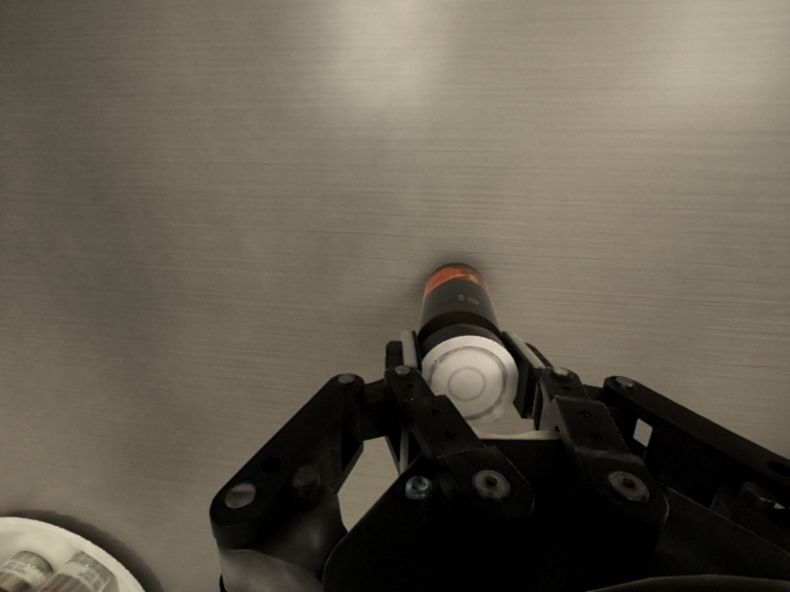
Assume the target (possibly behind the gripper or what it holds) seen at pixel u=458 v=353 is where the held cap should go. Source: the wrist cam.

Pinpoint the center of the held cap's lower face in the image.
(460, 369)
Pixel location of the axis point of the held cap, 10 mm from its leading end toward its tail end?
(465, 381)
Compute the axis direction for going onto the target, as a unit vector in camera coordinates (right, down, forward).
[0.14, -0.34, 0.93]
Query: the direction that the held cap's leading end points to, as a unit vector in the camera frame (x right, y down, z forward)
[-0.01, -0.28, 0.96]
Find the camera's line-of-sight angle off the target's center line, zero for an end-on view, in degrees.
29°
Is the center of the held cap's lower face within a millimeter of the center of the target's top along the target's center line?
no
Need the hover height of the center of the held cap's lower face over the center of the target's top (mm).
9.8 mm
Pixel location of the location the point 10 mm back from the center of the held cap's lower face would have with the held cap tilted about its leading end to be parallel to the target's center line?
(461, 382)
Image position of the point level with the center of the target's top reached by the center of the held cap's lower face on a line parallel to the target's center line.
(460, 357)
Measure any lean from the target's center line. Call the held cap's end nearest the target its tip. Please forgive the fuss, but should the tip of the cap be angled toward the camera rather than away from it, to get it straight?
Yes
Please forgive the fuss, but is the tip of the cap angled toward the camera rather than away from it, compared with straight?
No
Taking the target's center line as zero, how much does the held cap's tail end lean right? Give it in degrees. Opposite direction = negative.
9
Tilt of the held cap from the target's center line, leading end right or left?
left
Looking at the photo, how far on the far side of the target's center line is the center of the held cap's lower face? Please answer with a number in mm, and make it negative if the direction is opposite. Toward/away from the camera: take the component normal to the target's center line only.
2.3
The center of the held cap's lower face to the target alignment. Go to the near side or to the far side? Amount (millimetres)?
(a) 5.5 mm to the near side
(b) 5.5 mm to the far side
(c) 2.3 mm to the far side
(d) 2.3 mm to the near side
d
